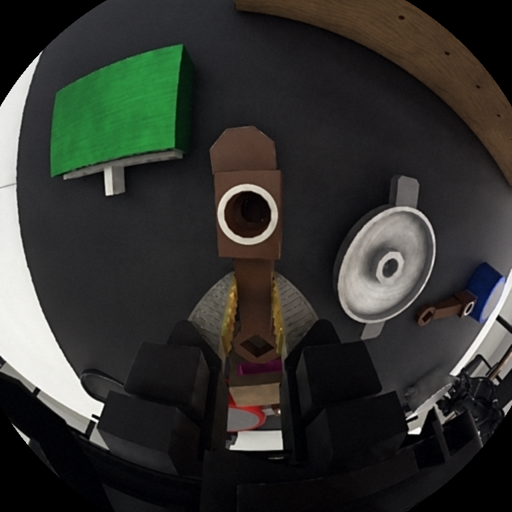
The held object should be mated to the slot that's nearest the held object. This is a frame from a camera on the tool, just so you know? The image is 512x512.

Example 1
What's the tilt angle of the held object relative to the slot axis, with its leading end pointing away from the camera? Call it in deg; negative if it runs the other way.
-2
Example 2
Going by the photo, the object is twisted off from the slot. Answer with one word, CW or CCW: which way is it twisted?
CW
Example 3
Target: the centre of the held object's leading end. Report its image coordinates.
(258, 358)
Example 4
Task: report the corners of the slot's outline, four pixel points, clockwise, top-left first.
(240, 363), (281, 359), (283, 369), (239, 374)
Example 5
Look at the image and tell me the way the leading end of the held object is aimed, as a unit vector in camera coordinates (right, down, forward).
[0.01, 0.94, 0.34]
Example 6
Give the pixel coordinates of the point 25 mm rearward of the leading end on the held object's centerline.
(257, 333)
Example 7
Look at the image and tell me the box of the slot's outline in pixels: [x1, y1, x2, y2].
[239, 359, 283, 374]
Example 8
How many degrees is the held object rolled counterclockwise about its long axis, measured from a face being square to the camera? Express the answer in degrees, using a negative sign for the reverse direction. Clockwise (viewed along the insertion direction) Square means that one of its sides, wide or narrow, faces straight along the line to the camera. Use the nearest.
-9
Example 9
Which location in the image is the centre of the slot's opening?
(260, 367)
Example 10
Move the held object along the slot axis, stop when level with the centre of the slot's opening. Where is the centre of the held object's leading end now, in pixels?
(259, 367)
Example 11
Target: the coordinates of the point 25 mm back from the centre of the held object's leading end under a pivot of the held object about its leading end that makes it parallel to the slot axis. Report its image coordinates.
(253, 335)
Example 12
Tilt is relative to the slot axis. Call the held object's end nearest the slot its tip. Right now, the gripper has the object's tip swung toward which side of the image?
Left
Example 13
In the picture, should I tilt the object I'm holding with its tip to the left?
No
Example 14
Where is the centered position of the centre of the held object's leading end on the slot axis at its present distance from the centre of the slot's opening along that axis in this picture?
(259, 358)
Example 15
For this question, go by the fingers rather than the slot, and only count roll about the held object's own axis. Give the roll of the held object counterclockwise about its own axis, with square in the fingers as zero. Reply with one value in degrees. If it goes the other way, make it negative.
-9
